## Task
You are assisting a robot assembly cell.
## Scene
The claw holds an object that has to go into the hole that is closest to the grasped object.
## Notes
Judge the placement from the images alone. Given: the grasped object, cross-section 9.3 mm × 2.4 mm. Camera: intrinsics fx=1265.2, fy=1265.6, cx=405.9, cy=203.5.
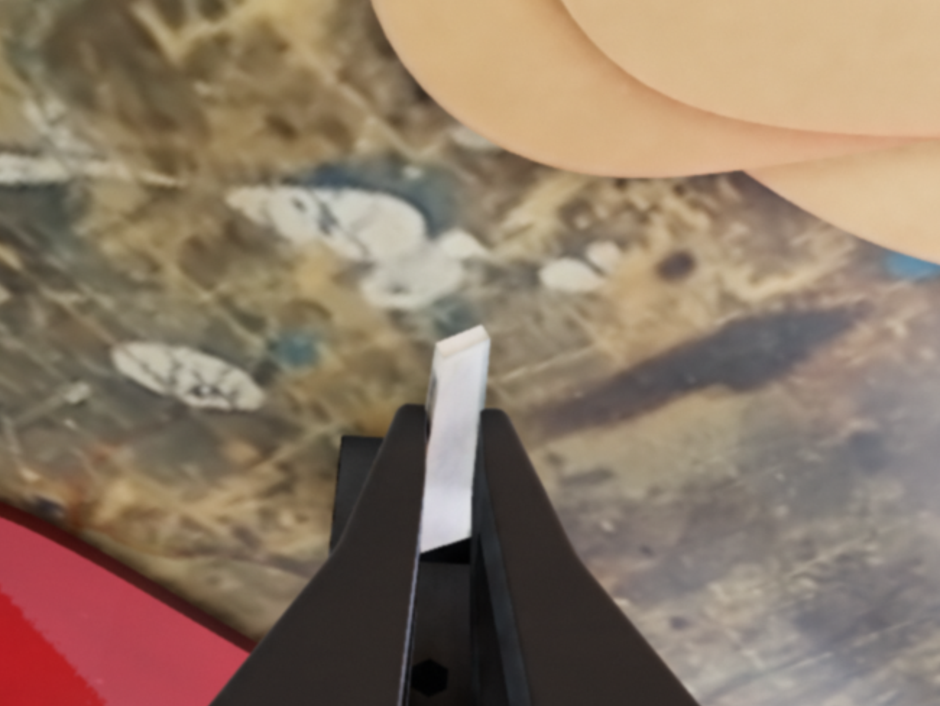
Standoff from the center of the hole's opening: 4.3 mm
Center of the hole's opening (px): (433, 546)
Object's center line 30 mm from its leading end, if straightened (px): (452, 376)

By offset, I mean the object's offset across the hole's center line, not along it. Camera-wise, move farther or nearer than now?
Farther

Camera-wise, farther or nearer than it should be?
Nearer

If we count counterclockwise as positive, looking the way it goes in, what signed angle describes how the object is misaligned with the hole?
25°

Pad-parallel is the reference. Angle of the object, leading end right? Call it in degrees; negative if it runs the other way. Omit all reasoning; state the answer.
-1

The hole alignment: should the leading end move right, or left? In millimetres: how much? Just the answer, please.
Left, 0.6 mm

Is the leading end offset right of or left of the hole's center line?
Right
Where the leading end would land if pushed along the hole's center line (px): (436, 560)
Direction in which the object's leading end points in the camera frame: [-0.06, 0.78, 0.62]

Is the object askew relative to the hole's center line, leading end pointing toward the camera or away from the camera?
Away

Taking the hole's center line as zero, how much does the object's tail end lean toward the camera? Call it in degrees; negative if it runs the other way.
2
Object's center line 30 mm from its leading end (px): (456, 383)

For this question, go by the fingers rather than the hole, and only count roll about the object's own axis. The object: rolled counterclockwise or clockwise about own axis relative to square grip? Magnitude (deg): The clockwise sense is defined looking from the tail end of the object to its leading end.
Counterclockwise, 24°
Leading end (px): (438, 539)

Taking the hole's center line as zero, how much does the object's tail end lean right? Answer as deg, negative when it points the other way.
1

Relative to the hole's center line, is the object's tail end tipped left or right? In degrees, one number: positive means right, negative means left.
1
